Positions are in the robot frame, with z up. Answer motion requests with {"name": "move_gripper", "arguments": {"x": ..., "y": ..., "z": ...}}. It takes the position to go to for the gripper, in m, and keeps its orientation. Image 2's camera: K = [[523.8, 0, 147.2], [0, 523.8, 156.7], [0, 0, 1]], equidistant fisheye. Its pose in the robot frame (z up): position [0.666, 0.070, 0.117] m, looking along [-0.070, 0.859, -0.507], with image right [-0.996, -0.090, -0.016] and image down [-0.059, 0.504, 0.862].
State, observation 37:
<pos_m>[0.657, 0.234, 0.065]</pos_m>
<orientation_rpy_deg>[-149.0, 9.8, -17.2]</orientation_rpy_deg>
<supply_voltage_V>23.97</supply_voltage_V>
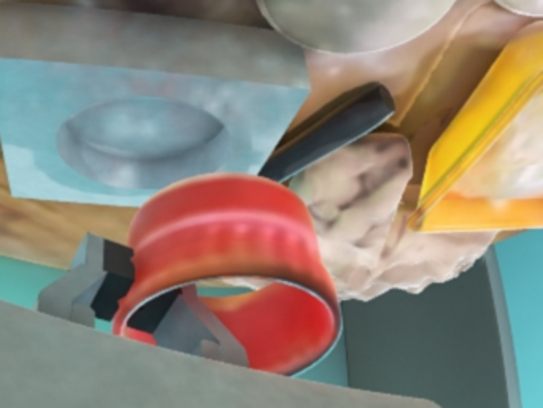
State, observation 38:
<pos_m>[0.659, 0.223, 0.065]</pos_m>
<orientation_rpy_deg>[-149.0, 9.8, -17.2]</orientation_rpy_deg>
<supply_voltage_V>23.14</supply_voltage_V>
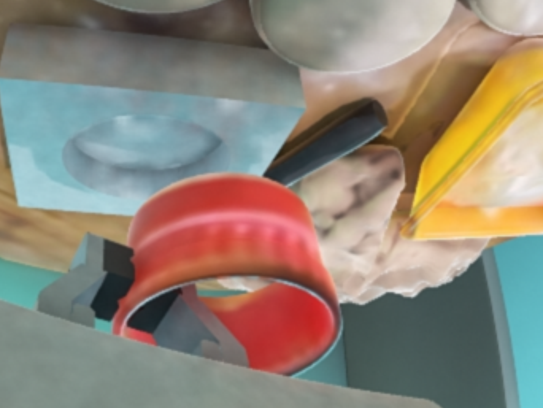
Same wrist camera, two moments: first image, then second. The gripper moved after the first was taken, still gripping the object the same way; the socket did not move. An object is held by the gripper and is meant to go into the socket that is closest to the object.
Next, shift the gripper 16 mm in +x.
{"name": "move_gripper", "arguments": {"x": 0.675, "y": 0.223, "z": 0.065}}
